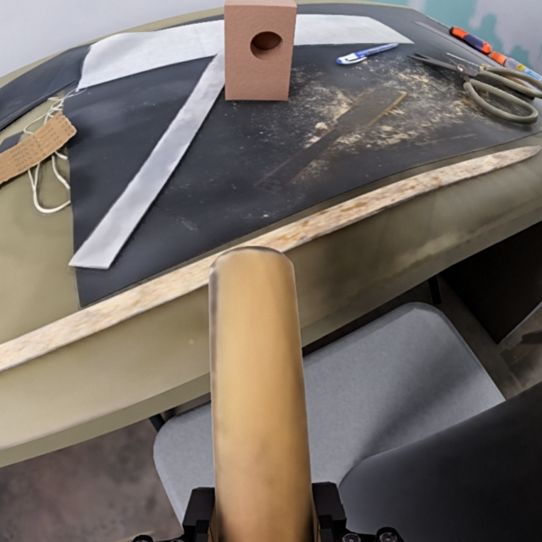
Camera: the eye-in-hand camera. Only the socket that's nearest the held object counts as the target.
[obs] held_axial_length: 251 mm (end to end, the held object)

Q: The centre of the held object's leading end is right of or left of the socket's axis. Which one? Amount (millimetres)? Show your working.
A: Leading end at x=251, y=261, socket at x=267, y=46
Gap along the axis ≈ 264.9 mm
Pushed straight in, it lands at x=249, y=36
Its miss has a component of 16.8 px left
Scale that way ≈ 1.05 px/mm
Offset = 16.8 / 1.05 = 16.0 mm
So: 16.0 mm left
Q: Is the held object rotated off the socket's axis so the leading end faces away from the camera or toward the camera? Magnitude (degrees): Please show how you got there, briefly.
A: Leading end at x=251, y=261
50 mm back along its center line: x=256, y=394
If it were straight, that would be at x=255, y=390
The difference has a component of 6.3 px away from the camera
At about 0.8 px/mm, that's 6.3 / 0.8 = 7.9 mm
Its tail end leans asin(7.9 / 50) = 9° that way, so its leading end points toward the camera
So: 9° toward
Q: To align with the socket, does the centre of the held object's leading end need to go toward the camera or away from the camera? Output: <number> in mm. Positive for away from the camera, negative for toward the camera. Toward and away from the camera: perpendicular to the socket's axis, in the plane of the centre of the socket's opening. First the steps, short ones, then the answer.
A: Leading end at x=251, y=261, socket at x=267, y=46
Gap along the axis ≈ 264.9 mm
Pushed straight in, it lands at x=249, y=36
Its miss has a component of 10.3 px toward the camera
Scale that way ≈ 0.92 px/mm
Offset = 10.3 / 0.92 = 11.2 mm
So: 11.2
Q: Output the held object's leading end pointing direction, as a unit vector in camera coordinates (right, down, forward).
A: [-0.06, -0.90, 0.43]
